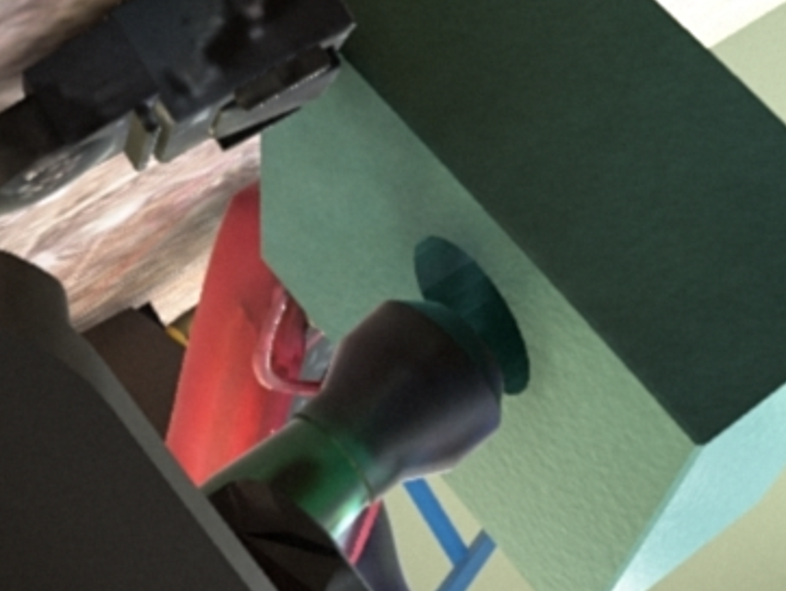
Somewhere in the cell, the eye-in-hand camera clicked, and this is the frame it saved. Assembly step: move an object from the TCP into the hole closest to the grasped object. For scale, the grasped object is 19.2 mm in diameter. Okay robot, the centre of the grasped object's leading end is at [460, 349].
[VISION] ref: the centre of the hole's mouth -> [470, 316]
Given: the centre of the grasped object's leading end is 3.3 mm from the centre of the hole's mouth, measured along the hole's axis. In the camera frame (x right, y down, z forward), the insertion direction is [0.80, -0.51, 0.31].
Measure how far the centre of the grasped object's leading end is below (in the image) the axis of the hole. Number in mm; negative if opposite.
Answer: +2
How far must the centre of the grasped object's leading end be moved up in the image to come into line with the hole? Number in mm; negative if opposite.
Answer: +2
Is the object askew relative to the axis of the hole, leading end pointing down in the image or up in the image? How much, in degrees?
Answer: Up, 7°
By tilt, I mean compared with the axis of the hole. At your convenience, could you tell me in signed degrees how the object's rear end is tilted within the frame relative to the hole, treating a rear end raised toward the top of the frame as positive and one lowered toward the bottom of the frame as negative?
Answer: -7°
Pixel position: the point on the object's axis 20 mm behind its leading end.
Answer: [329, 462]
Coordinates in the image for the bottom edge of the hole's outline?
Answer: [520, 394]
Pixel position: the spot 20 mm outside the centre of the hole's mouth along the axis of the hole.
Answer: [326, 408]
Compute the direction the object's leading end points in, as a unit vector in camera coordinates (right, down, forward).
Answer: [0.73, -0.61, 0.31]
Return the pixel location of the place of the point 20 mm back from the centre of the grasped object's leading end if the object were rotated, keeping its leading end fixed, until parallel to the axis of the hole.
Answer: [315, 443]
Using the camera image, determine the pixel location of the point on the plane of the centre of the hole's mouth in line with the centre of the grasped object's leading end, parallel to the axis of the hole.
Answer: [483, 334]
